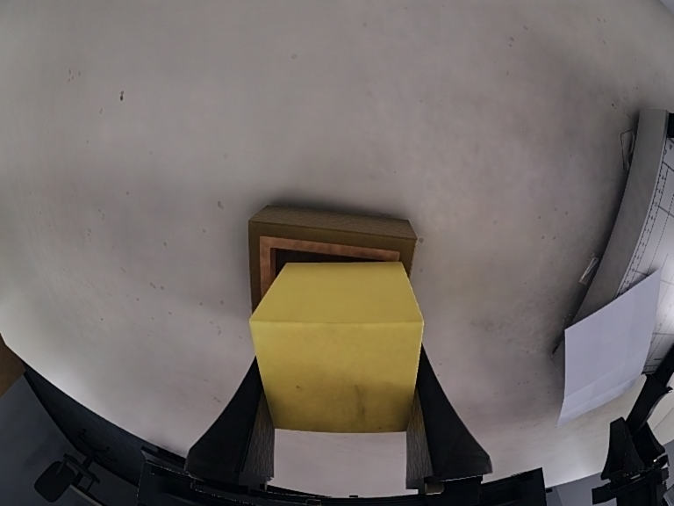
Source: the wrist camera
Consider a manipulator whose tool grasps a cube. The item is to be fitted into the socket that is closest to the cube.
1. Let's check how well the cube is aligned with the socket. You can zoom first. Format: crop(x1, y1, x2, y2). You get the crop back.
crop(230, 180, 520, 470)
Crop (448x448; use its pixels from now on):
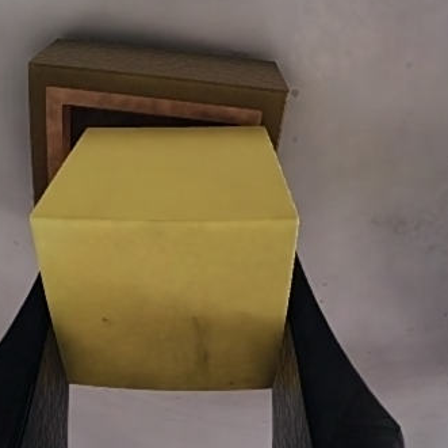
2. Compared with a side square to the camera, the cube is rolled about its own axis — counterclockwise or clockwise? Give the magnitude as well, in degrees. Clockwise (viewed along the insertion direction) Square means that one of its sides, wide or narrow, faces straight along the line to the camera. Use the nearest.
6° counterclockwise
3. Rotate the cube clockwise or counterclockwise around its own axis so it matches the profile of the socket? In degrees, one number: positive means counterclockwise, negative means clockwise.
-7
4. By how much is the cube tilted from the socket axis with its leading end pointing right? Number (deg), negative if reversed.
0
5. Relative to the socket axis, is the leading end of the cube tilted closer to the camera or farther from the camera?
Farther
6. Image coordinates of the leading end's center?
(177, 205)
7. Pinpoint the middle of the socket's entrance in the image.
(144, 191)
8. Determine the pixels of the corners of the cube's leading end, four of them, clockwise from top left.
(86, 127), (265, 125), (256, 270), (102, 269)
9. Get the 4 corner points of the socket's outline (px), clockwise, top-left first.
(62, 103), (242, 124), (216, 263), (65, 243)
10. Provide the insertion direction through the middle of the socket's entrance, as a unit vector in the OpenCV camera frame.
[0.08, -0.39, 0.92]
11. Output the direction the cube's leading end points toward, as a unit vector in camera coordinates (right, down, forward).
[0.07, -0.31, 0.95]
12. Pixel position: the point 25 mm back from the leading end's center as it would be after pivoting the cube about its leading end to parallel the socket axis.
(172, 250)
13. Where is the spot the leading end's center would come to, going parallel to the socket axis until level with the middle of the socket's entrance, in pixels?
(177, 200)
